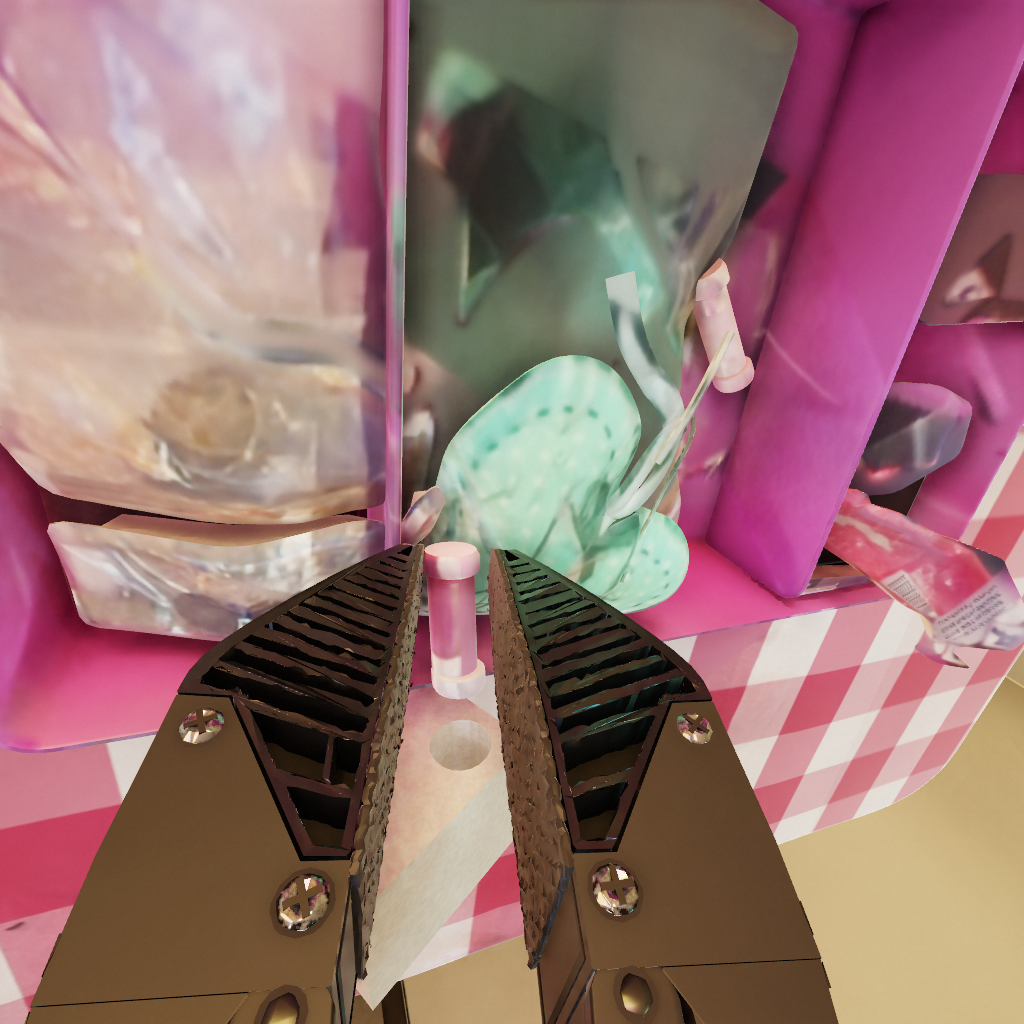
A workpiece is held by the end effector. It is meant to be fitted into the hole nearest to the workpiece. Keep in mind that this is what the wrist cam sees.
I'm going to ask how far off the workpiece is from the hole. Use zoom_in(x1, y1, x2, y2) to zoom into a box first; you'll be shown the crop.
zoom_in(270, 430, 650, 810)
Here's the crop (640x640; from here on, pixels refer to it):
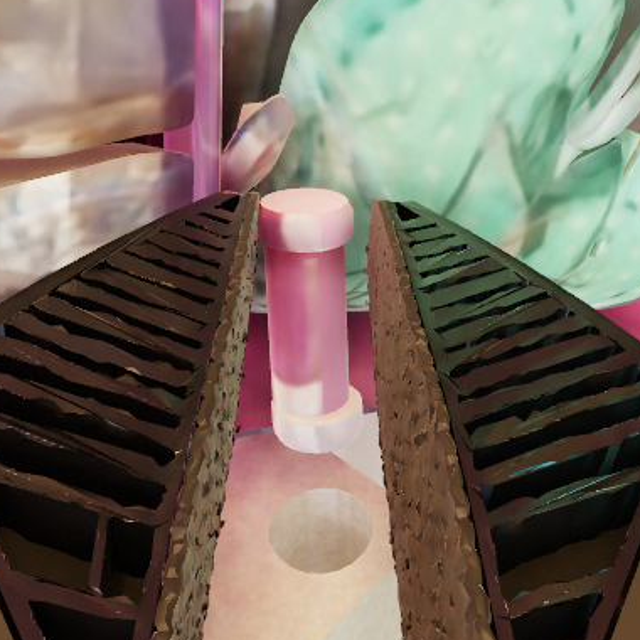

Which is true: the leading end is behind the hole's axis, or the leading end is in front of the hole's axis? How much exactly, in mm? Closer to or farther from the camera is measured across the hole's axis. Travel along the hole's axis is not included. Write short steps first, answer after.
Leading end at [318, 430], hole at [321, 528]
Gap along the axis ≈ 19.5 mm
Pushed straight in, it lands at [321, 526]
Its miss has a component of 2.0 px away from the viewer
Scale that way ≈ 5.59 px/mm
Offset = 2.0 / 5.59 = 0.4 mm
Answer: 0.4 mm behind

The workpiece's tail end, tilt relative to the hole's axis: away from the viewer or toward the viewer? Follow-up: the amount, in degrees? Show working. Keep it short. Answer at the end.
Leading end at [318, 430]
30 mm back along its center line: [316, 227]
If it were straight, that would be at [312, 253]
The difference has a component of 30.4 px away from the viewer
At about 4.32 px/mm, that's 30.4 / 4.32 = 7.0 mm
Its tail end leans asin(7.0 / 30) = 13° that way, so its leading end points toward the viewer
Answer: 13° away

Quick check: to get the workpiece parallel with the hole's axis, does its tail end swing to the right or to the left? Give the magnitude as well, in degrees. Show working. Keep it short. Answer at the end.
Leading end at [318, 430]
30 mm back along its center line: [316, 227]
If it were straight, that would be at [312, 253]
The difference has a component of 5.2 px to the right
At about 7.8 px/mm, that's 5.2 / 7.8 = 0.7 mm
Its tail end leans asin(0.7 / 30) = 1° that way, so its leading end points to the left
Answer: 1° left

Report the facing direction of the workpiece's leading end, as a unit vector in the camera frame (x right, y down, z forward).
[-0.02, 0.97, 0.23]

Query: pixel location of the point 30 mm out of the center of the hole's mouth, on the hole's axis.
[316, 374]
